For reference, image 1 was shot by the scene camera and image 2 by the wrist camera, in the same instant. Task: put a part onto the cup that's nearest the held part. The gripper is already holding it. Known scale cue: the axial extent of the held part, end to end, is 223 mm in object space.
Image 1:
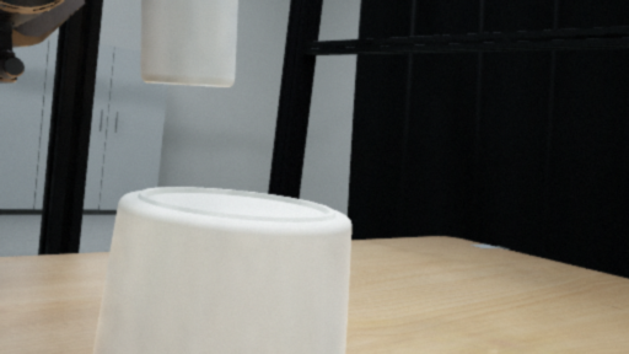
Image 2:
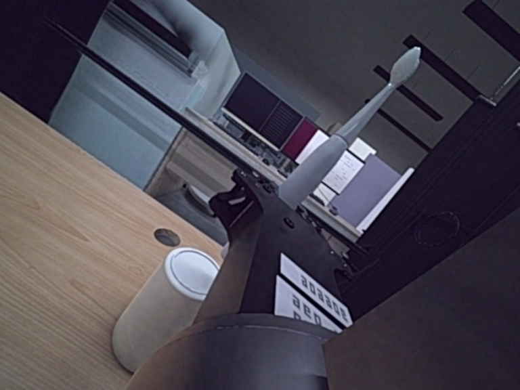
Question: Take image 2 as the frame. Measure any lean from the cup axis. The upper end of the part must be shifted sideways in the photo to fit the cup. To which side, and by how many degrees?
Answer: Left, 5°

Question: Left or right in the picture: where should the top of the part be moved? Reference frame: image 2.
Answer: Left

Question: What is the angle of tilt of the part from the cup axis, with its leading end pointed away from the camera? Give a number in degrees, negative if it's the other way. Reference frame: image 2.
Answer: -2

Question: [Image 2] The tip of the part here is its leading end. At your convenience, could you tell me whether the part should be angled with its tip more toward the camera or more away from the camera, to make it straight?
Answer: Away

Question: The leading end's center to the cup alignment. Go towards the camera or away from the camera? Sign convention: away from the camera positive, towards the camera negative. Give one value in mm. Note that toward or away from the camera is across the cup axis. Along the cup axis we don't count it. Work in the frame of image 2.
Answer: 1.7

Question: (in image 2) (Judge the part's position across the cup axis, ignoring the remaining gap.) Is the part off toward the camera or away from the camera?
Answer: toward the camera

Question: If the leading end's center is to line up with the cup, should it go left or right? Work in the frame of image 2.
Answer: left

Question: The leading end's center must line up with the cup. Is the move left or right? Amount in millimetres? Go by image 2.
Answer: 18.3 mm left
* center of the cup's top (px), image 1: [238, 206]
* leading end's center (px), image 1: [188, 85]
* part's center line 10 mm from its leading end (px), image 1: [189, 46]
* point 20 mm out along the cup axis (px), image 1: [246, 136]
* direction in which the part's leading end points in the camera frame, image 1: [-0.06, 0.99, 0.14]
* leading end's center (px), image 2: [230, 259]
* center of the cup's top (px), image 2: [197, 270]
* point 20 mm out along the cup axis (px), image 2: [208, 255]
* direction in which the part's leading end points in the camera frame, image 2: [-0.66, 0.73, 0.16]
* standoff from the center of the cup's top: 31.8 mm
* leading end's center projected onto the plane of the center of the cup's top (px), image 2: [211, 283]
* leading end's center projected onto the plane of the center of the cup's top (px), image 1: [176, 203]

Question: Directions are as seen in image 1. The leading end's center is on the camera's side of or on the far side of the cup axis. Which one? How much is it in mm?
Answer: 7.0 mm to the camera's side

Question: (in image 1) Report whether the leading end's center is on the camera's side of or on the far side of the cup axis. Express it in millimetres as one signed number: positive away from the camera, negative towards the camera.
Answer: -7.0

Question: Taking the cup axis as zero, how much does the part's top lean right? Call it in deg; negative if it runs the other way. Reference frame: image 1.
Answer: -4

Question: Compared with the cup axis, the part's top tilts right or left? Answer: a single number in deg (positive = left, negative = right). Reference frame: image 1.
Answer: 4
